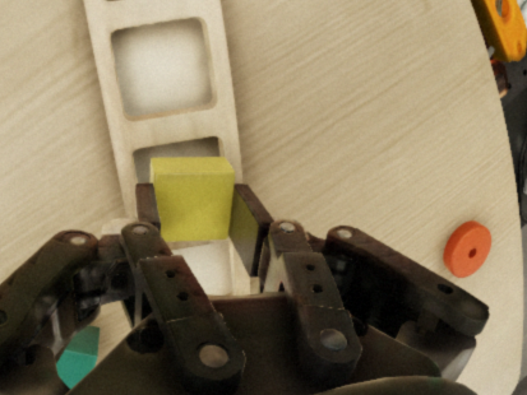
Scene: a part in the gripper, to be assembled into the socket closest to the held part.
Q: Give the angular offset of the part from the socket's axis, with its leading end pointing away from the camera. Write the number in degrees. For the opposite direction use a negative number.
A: -4
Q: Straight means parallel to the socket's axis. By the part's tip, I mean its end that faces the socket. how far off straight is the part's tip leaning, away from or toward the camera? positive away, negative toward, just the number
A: -4°
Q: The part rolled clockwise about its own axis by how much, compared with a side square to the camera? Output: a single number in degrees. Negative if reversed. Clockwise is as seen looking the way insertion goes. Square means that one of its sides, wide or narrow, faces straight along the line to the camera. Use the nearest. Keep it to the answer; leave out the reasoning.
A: 23
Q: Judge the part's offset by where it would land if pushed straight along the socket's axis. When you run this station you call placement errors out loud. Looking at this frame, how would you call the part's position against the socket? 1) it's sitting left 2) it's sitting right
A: 2
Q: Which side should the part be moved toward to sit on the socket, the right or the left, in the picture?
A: left
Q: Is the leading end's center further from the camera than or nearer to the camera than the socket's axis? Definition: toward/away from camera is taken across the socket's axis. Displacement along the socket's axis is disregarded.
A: Further
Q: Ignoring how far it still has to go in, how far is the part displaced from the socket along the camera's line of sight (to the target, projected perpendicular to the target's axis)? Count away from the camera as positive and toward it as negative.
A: +1.0 mm
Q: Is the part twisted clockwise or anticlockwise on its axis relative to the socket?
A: Clockwise
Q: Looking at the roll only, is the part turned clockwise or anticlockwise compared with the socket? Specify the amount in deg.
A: 10 degrees clockwise
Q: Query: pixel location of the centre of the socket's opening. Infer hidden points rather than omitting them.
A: (182, 185)
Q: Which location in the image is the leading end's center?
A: (186, 190)
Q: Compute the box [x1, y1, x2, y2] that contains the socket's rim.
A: [130, 135, 230, 232]
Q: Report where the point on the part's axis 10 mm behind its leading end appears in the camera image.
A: (190, 200)
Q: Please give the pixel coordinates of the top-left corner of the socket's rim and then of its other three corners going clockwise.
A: (130, 150), (222, 135), (230, 217), (145, 232)
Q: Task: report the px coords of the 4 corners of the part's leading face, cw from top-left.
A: (150, 156), (225, 156), (219, 221), (148, 223)
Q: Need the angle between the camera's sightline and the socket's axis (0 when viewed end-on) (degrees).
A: 21
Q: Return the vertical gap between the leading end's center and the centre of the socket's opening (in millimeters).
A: 4.9
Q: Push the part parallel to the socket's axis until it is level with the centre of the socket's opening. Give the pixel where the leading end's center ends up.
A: (185, 186)
